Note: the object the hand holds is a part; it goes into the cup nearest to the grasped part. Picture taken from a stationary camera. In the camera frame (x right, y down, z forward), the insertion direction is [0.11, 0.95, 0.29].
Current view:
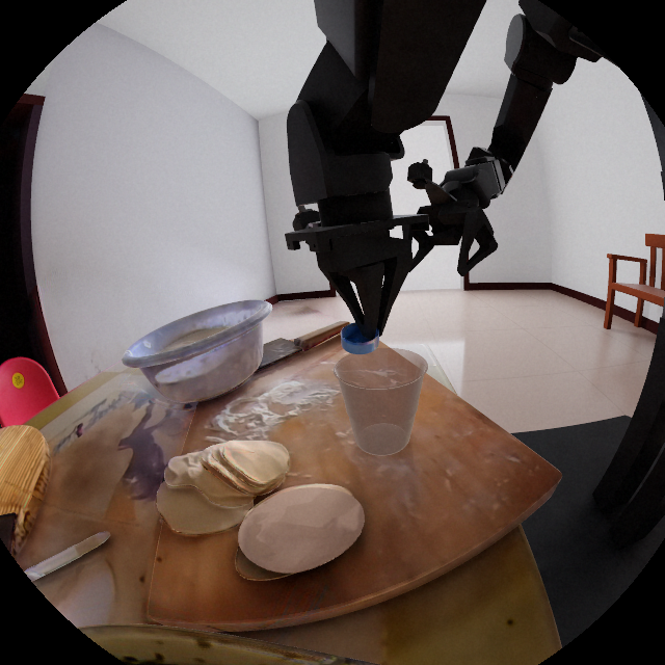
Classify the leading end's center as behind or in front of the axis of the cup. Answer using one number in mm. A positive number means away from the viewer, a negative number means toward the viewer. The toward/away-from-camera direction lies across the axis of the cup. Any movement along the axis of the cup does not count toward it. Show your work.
Leading end at (360, 343), cup at (380, 364)
Gap along the axis ≈ 6.8 mm
Pushed straight in, it lands at (360, 350)
Its miss has a component of 15.4 px away from the viewer
Scale that way ≈ 0.47 px/mm
Offset = 15.4 / 0.47 = 32.8 mm
Answer: 32.8

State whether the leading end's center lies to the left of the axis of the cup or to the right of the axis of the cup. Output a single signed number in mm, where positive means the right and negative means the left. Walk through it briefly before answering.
Leading end at (360, 343), cup at (380, 364)
Gap along the axis ≈ 6.8 mm
Pushed straight in, it lands at (360, 350)
Its miss has a component of 18.7 px to the left
Scale that way ≈ 1.19 px/mm
Offset = 18.7 / 1.19 = 15.7 mm
Answer: -15.7

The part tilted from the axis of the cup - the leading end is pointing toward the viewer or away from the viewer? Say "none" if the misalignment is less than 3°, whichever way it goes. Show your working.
If it were straight, the part would be seen about 70° from end-on
It's seen about 54° from end-on
Its upper end leans 70 - 54 = 16° toward the viewer, so its leading end points away from the viewer
Answer: Away

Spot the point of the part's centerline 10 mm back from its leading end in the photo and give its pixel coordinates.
(359, 334)

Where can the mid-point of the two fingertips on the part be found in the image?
(372, 336)

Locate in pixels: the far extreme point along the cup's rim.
(378, 348)

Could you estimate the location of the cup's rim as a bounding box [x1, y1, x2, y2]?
[334, 348, 426, 387]

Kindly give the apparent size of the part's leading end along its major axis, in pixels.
38 px

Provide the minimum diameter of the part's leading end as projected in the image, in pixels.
22 px

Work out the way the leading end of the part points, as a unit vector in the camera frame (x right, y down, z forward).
[0.09, 0.84, 0.54]

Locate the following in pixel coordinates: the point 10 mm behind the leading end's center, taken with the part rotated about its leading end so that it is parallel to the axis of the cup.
(359, 333)

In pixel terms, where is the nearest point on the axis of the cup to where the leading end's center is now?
(380, 356)
